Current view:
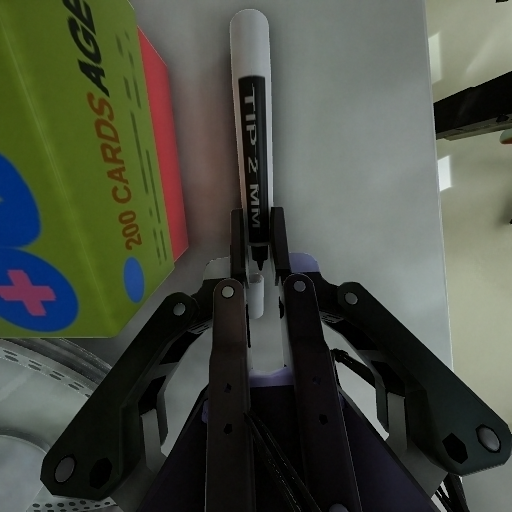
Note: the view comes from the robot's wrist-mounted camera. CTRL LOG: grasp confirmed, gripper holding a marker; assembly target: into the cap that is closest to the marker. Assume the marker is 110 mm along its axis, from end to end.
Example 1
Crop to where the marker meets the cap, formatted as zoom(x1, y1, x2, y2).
zoom(200, 220, 300, 320)
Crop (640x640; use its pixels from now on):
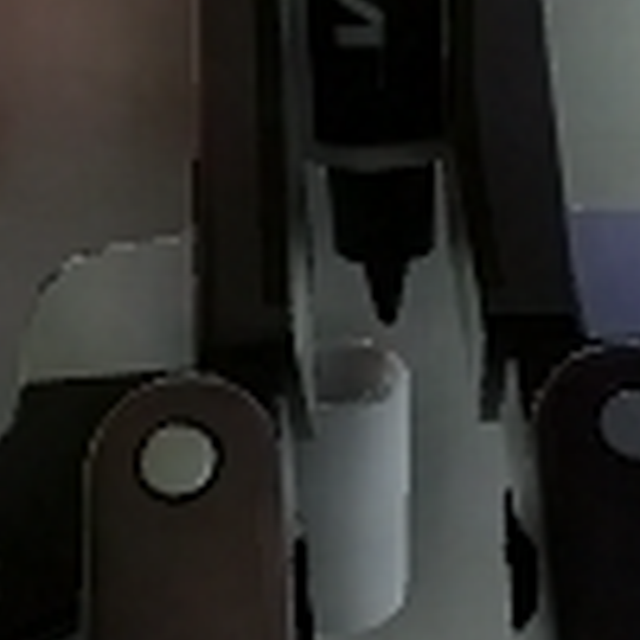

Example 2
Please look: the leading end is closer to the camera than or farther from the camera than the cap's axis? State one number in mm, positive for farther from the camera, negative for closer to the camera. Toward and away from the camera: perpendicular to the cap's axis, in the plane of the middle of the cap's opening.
-2.1

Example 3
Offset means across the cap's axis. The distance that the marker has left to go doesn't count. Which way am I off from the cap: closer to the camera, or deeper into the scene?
Closer to the camera.

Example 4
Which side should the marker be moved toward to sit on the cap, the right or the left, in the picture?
left
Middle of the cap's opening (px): [325, 371]
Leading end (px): [388, 319]
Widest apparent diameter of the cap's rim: 119 px
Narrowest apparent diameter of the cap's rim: 57 px
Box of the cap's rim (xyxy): [266, 344, 384, 401]
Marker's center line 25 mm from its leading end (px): [376, 69]
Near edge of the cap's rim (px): [325, 402]
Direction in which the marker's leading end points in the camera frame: [0.05, 0.93, 0.37]
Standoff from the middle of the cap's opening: 6.6 mm
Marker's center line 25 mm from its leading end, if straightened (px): [379, 69]
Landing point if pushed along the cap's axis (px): [389, 378]
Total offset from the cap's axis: 6.8 mm
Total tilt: 1°
